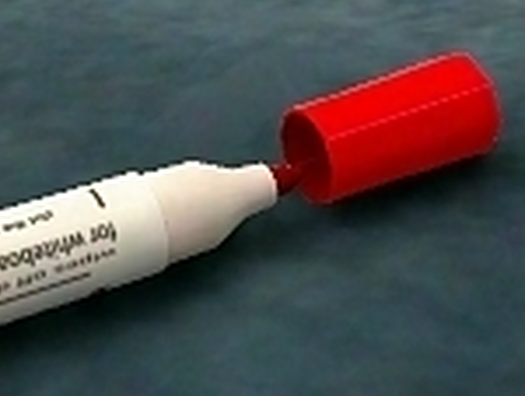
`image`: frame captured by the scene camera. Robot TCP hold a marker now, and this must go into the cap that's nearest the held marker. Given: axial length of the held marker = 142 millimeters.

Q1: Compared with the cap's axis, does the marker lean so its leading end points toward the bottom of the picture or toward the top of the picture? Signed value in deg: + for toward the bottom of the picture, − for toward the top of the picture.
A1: 1.4
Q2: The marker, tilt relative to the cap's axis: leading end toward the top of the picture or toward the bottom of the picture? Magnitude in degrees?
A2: down, 1.4°
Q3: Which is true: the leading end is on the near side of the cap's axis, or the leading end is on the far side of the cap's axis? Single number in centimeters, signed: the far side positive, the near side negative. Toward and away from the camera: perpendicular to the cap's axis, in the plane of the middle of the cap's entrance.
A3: -0.06
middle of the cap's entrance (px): [306, 156]
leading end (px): [300, 174]
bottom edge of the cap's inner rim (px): [320, 198]
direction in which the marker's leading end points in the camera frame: [0.88, -0.17, 0.45]
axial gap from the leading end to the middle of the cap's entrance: 0.23 cm
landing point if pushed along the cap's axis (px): [312, 169]
